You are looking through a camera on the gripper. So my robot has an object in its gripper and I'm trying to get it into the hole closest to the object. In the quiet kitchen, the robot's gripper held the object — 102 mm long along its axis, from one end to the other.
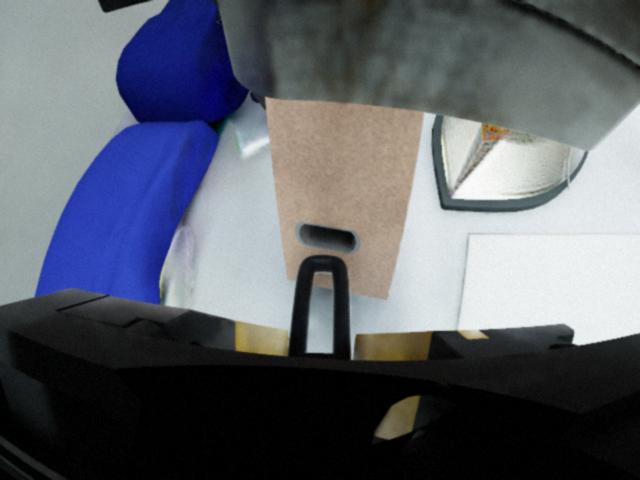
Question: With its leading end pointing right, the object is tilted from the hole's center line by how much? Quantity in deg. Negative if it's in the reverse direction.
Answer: -15.2
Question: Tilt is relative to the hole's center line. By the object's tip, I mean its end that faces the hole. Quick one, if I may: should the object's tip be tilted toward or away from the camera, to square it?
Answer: Away
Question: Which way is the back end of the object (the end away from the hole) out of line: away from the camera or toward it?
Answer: Away from the camera
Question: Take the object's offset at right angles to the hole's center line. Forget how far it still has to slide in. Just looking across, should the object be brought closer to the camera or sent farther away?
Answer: closer
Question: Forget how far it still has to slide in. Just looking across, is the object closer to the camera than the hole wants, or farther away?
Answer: farther away
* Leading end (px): (323, 257)
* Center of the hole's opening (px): (327, 238)
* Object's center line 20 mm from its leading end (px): (321, 303)
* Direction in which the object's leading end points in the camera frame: [0.04, -0.79, 0.61]
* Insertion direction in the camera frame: [0.27, -0.65, 0.71]
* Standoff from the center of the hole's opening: 4.2 mm
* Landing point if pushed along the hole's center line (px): (326, 249)
